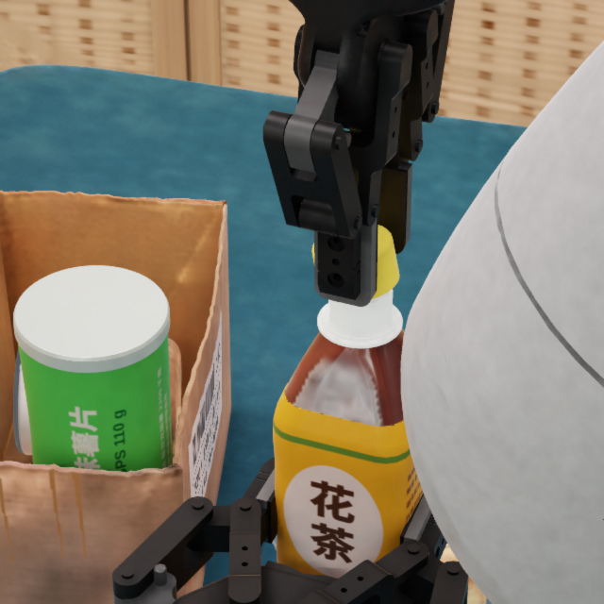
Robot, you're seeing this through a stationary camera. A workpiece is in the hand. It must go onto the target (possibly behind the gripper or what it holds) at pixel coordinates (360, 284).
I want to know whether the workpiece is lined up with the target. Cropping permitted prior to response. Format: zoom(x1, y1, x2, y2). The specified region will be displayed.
zoom(300, 220, 440, 360)
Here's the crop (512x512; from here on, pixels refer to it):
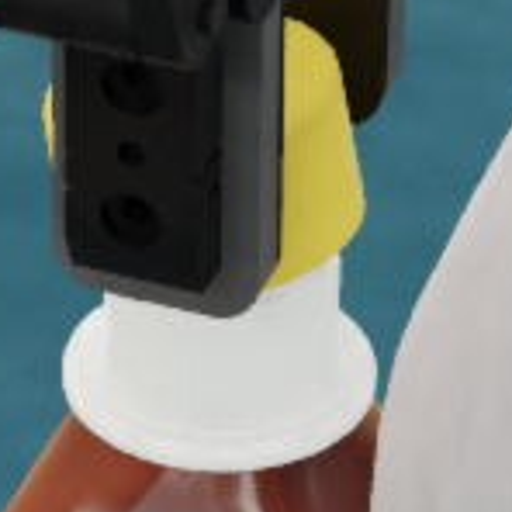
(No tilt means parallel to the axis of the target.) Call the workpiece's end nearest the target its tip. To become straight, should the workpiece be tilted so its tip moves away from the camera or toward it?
It should be tilted so its tip moves away from the camera.
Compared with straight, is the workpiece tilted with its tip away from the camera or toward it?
It's tilted with its tip toward the camera.
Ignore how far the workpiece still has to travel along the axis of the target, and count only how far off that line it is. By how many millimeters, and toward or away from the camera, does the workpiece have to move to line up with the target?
8 mm away from the camera.
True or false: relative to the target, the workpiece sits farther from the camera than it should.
False
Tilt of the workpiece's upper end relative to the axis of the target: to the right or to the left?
left
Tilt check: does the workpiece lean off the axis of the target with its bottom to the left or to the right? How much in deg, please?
9° right
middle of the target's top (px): (221, 236)
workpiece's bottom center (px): (215, 224)
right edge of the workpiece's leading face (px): (365, 205)
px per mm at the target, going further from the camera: 5.6
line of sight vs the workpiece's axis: 60°
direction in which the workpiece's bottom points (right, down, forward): [0.16, 0.84, 0.51]
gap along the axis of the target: 7 mm
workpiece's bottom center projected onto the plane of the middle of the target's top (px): (214, 280)
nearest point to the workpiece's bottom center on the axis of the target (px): (222, 180)
